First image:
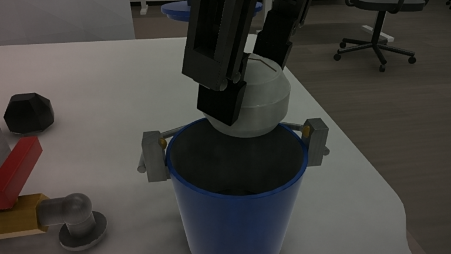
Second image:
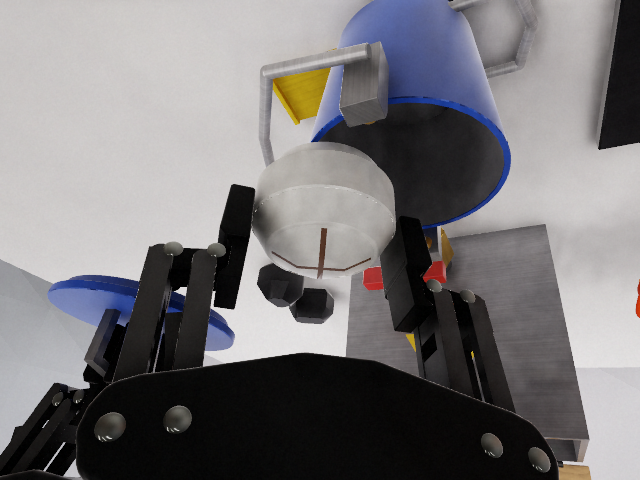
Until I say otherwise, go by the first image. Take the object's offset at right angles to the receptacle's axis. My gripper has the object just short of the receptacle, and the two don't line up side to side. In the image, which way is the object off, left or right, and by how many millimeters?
Right, 3.2 mm
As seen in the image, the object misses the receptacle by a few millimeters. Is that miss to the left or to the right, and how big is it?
To the right, 3.2 mm
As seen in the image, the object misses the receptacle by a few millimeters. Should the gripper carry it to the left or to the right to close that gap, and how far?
To the left, 3.2 mm
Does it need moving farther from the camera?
No.
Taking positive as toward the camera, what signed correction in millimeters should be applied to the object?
+25.3 mm
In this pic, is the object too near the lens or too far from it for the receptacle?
Too far
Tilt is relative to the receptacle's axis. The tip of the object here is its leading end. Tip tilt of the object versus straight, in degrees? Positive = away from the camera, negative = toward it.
+3°
